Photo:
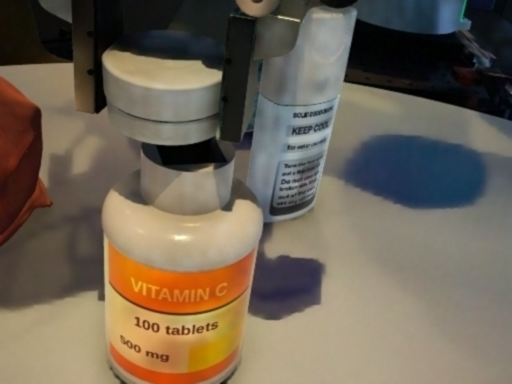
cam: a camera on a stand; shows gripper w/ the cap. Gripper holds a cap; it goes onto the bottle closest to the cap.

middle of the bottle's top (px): (188, 148)
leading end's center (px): (169, 111)
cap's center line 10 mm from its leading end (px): (170, 83)
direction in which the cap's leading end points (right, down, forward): [-0.10, 0.78, 0.61]
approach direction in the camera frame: [-0.13, 0.84, 0.53]
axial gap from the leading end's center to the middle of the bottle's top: 12.9 mm
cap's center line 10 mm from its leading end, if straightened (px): (171, 82)
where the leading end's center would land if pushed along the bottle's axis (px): (168, 147)
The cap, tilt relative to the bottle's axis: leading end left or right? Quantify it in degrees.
1.9° right
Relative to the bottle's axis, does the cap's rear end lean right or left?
left
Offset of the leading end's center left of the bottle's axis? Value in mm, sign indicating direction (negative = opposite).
6.8
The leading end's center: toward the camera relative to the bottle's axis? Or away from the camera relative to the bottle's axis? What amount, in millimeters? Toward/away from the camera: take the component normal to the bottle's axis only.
0.6 mm toward
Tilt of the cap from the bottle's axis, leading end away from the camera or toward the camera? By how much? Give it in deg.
5.6° away
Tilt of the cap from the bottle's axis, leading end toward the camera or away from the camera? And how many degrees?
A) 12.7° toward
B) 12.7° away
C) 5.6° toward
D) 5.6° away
D
